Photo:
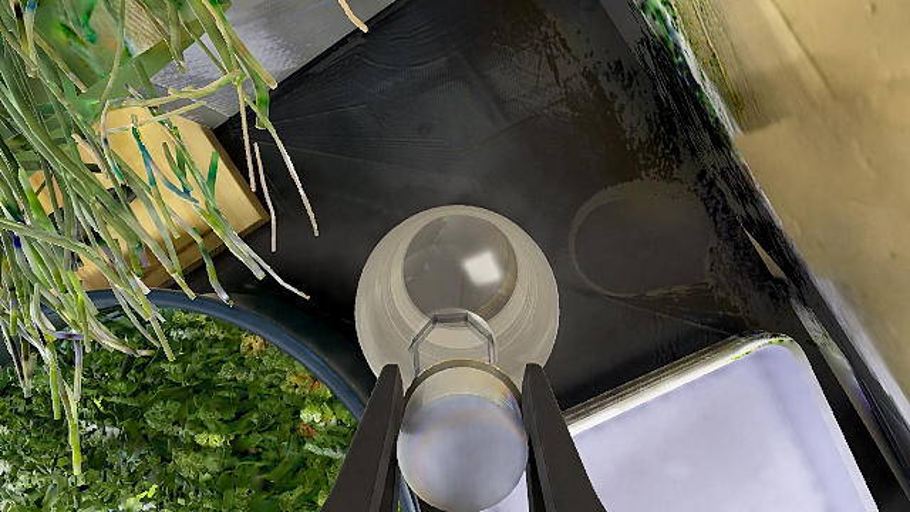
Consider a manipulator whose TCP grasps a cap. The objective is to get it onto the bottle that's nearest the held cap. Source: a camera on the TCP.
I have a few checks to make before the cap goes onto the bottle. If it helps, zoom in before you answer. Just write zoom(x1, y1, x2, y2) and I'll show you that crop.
zoom(280, 192, 600, 512)
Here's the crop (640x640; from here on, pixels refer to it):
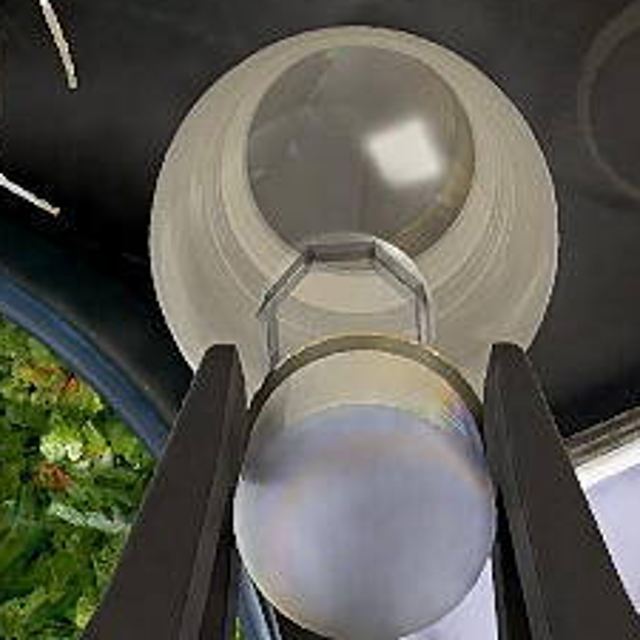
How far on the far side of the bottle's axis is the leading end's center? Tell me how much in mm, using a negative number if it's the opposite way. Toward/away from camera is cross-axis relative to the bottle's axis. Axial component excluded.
11.2
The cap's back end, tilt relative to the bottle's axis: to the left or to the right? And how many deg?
0 degrees
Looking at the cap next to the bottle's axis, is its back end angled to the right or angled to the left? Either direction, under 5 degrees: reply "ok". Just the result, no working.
ok
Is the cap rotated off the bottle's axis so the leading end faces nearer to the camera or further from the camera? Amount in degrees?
nearer, 4 degrees
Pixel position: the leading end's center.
[365, 452]
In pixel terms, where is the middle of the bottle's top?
[344, 347]
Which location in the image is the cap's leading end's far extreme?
[360, 570]
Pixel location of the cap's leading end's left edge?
[239, 447]
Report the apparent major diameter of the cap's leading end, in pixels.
252 px
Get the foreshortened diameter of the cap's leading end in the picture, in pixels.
238 px
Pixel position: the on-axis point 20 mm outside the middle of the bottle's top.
[340, 394]
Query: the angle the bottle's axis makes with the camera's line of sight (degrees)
16 degrees
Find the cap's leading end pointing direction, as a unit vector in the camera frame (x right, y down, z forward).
[0.02, -0.13, 0.99]
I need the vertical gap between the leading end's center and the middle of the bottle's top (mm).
9.0 mm
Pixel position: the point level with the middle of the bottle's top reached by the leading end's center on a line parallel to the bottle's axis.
[365, 427]
